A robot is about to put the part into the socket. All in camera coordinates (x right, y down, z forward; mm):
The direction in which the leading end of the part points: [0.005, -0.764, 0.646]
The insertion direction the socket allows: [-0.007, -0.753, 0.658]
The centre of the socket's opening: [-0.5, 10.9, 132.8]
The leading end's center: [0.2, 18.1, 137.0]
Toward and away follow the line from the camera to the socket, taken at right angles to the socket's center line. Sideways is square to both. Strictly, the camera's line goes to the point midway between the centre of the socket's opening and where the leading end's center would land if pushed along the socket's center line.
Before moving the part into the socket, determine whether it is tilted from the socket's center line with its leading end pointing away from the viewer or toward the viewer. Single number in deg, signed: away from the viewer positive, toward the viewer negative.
-1
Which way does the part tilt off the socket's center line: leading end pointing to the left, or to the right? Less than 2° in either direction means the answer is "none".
none
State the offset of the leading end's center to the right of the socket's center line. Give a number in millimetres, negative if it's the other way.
0.6
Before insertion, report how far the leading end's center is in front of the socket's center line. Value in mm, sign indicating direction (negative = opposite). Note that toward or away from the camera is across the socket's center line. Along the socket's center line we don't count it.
-7.9
